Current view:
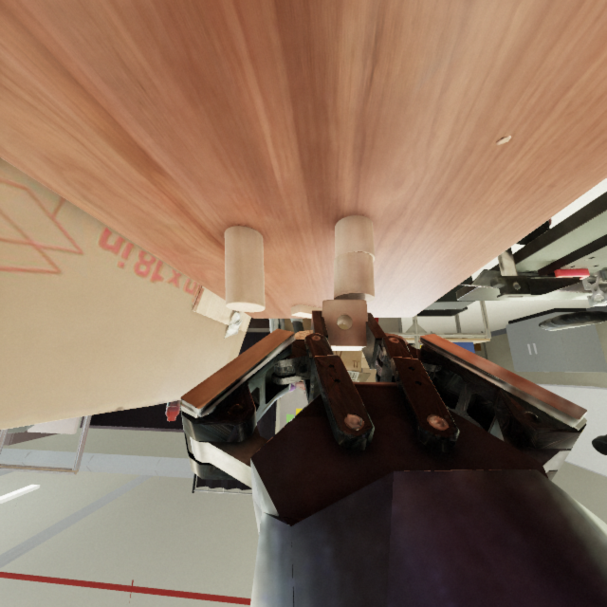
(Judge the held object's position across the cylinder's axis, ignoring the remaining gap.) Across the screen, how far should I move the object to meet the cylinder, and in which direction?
8 mm to the right
